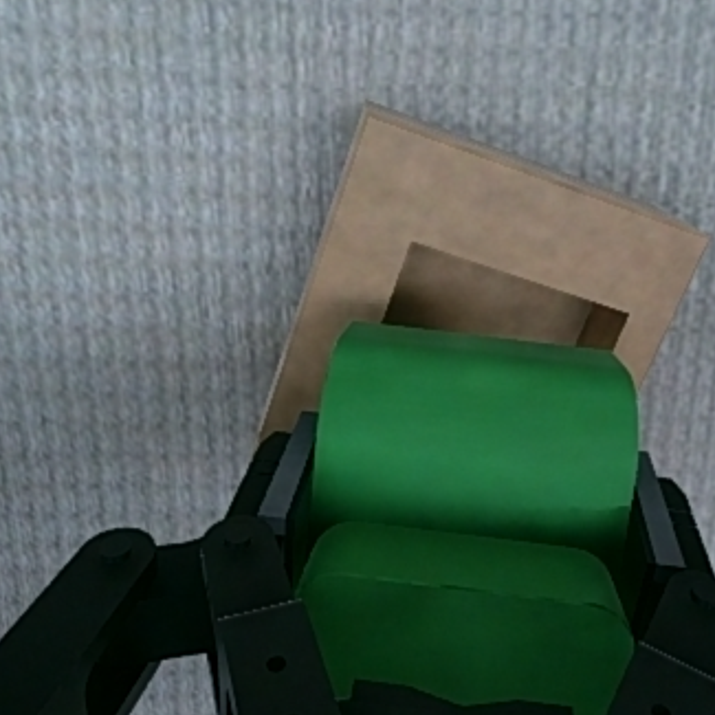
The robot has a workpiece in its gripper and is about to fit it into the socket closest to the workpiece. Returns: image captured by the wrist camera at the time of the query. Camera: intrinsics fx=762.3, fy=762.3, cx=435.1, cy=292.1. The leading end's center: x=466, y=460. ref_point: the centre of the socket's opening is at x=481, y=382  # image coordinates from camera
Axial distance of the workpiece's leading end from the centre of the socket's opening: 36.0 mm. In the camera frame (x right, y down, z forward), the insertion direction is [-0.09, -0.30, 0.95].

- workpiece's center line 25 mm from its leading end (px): x=466, y=502
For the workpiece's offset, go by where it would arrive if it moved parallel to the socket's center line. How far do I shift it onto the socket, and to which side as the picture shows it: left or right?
10 mm to the right
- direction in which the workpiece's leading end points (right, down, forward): [0.04, -0.14, 0.99]
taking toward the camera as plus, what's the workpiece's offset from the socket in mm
-2 mm
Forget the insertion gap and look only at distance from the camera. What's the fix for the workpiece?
Move it toward the camera.
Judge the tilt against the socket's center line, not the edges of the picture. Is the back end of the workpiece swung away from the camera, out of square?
No
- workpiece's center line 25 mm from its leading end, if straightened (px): x=481, y=520
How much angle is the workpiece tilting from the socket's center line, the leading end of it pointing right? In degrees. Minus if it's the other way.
4
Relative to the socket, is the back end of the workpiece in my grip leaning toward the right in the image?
No
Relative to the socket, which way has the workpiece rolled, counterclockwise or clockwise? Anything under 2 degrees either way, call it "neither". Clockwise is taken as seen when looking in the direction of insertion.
counterclockwise
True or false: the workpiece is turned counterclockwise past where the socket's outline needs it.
True
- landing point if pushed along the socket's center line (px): x=450, y=396
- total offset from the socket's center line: 10 mm
